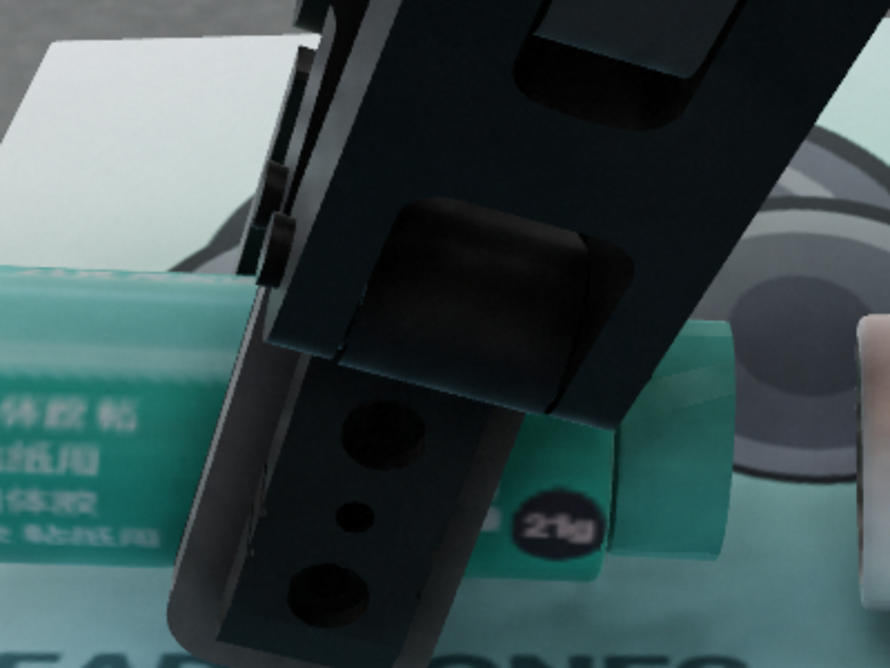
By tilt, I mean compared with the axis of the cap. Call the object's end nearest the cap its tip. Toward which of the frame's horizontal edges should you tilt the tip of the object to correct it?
Toward the top edge
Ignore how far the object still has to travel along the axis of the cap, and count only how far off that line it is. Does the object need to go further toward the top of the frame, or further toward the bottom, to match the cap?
Further toward the bottom
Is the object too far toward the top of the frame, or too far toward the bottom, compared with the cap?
Too far toward the top
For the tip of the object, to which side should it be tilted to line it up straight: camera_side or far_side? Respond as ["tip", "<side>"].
["tip", "camera_side"]
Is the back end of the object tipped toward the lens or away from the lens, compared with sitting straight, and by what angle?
Toward the lens, 8°
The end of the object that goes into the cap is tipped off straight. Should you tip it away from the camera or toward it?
toward
